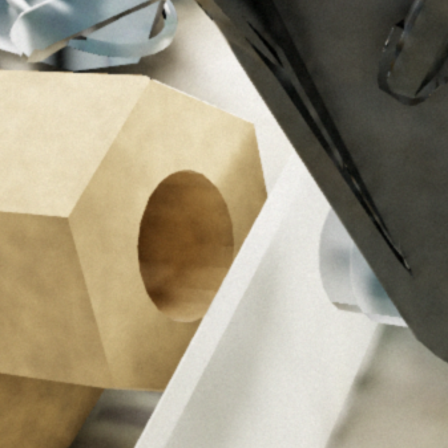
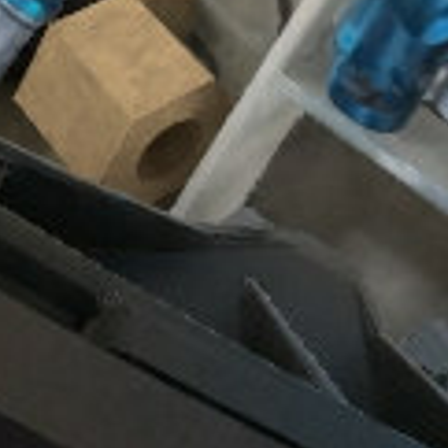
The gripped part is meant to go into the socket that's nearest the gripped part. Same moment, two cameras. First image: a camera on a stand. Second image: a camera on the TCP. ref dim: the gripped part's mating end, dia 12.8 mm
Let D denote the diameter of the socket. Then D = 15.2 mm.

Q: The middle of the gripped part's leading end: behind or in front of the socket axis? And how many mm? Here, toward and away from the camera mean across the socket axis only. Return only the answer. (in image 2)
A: in front, 2.0 mm

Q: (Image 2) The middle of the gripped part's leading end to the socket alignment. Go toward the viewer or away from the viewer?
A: away

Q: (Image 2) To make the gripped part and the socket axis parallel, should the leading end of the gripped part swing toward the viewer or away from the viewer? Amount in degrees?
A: away, 2°

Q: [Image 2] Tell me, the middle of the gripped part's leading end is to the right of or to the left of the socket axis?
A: left

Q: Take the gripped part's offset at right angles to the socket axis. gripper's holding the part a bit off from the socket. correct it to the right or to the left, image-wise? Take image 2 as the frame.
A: to the right

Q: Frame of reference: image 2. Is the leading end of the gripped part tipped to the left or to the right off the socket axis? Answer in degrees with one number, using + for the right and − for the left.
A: 0
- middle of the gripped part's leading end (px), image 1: (348, 249)
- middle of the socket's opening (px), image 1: (188, 247)
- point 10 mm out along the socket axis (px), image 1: (273, 255)
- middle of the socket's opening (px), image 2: (169, 150)
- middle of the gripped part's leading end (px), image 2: (226, 230)
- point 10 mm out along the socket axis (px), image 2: (202, 187)
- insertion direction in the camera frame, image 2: [-0.65, -0.65, 0.38]
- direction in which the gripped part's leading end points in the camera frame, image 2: [-0.66, -0.67, 0.35]
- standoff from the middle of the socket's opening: 19.9 mm
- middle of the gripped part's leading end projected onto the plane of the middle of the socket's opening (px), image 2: (158, 153)
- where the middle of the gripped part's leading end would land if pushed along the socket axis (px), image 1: (173, 233)
